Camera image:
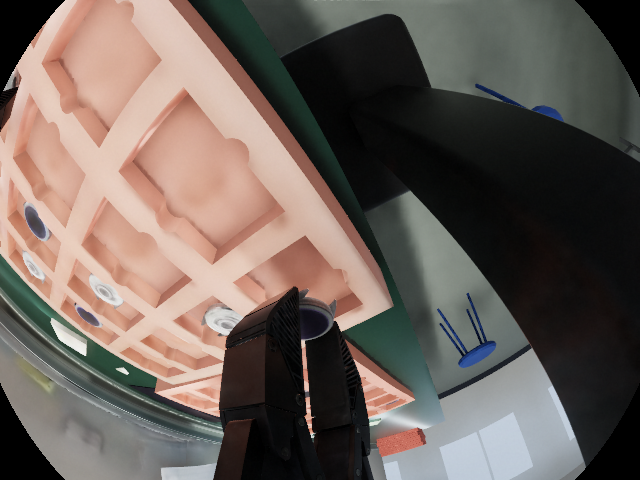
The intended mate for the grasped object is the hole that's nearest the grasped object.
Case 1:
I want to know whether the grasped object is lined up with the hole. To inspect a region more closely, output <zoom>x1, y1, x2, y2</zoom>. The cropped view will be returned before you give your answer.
<zoom>180, 150, 450, 420</zoom>
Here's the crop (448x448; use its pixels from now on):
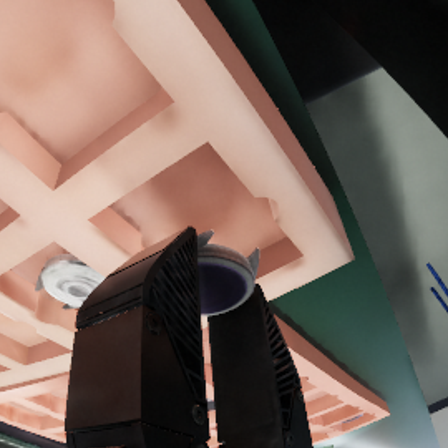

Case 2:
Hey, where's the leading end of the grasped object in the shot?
(199, 270)

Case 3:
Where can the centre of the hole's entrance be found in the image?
(203, 240)

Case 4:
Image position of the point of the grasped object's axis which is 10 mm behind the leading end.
(201, 291)

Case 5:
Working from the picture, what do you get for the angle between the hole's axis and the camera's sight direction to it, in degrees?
49.3°

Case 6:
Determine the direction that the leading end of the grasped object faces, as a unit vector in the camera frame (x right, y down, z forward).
[-0.11, -0.58, 0.81]

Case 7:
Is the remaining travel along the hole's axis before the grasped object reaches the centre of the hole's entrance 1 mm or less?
no

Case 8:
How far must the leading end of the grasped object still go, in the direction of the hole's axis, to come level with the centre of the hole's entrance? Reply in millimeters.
14.3 mm

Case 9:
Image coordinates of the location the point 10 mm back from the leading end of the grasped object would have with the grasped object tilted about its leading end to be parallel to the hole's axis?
(201, 291)

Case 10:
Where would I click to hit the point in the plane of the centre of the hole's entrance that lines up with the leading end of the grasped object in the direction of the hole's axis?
(197, 243)

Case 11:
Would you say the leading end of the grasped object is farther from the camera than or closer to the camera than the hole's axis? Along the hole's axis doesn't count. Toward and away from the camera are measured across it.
farther

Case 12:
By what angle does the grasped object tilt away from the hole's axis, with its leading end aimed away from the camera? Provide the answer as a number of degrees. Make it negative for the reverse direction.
0.7
